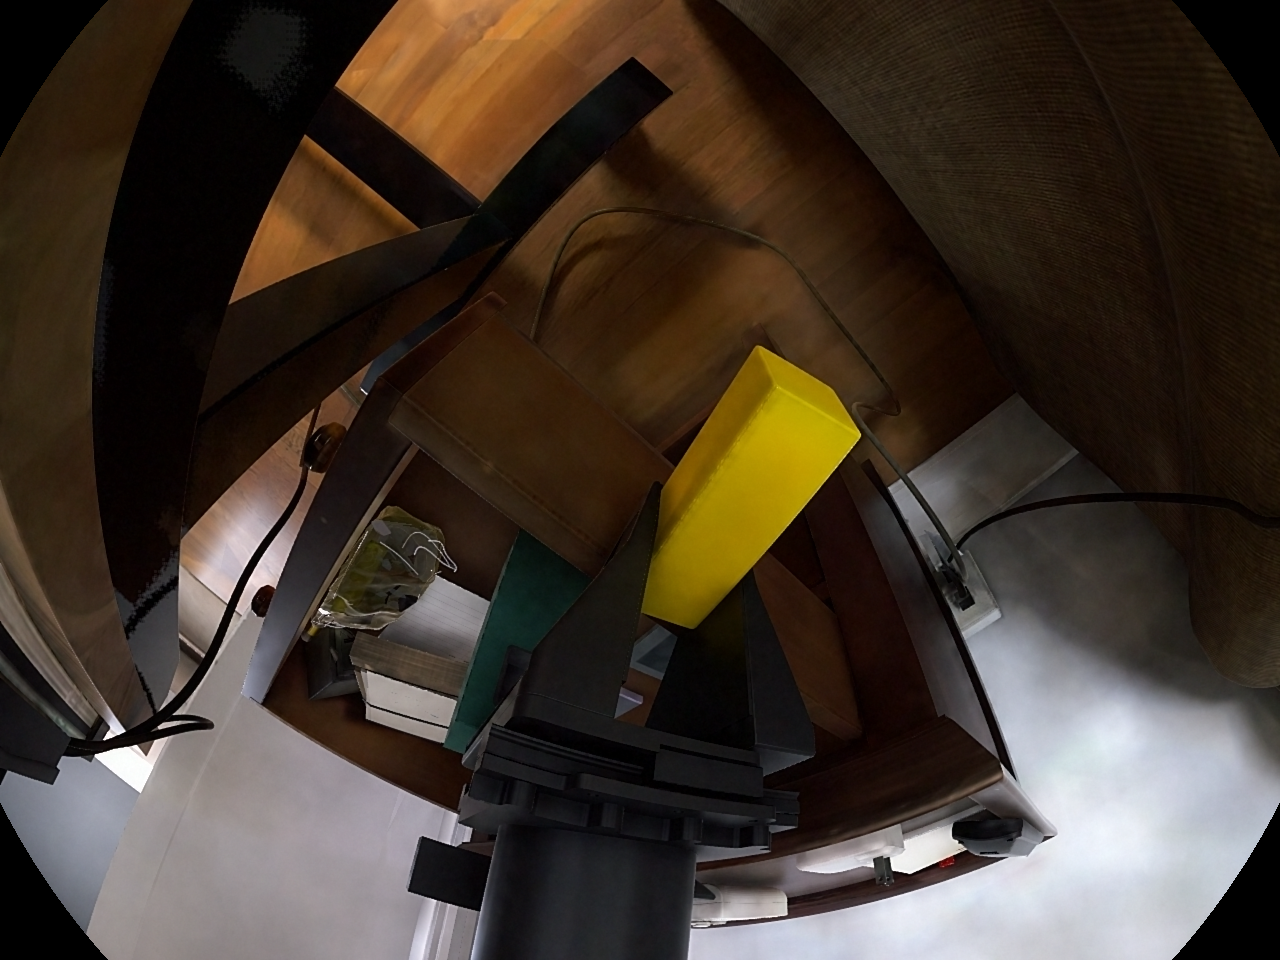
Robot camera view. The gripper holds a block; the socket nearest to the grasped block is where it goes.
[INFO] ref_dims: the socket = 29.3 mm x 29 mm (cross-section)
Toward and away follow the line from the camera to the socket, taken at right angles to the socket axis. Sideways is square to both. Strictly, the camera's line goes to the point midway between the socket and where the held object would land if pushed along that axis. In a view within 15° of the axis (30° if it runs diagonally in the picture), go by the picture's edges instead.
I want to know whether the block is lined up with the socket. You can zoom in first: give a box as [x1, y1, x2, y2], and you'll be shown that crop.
[480, 330, 990, 840]
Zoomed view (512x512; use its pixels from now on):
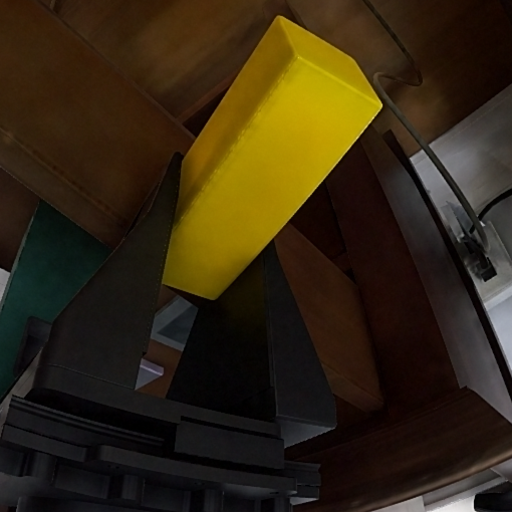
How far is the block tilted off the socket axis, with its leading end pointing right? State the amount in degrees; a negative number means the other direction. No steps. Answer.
0
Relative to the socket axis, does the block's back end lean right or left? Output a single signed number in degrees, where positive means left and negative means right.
0
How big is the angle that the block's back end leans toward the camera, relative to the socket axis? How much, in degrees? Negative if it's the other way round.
1
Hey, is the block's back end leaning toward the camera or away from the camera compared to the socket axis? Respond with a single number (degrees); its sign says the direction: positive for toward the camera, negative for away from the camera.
1
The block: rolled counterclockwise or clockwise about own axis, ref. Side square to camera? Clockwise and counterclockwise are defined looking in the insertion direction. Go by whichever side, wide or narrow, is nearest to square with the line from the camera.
counterclockwise
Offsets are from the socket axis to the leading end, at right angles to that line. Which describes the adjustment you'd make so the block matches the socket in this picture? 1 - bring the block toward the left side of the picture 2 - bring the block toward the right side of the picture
1
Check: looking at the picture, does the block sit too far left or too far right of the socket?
Too far right
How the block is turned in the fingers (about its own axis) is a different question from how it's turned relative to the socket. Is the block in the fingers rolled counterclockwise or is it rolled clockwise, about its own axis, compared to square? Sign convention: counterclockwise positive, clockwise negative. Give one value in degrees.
1
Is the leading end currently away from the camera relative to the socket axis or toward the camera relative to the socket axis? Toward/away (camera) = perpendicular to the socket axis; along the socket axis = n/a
away
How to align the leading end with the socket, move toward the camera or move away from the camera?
toward
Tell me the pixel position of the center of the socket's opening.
(55, 357)
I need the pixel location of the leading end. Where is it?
(179, 258)
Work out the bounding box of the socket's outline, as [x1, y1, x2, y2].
[14, 317, 93, 398]
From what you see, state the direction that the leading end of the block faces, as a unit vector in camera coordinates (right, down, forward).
[-0.45, 0.71, 0.54]
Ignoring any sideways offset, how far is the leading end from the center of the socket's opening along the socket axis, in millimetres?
73.9 mm
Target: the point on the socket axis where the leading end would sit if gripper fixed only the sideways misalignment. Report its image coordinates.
(129, 255)
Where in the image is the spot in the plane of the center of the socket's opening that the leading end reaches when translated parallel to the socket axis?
(96, 356)
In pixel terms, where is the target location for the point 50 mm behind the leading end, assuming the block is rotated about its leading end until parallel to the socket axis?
(265, 149)
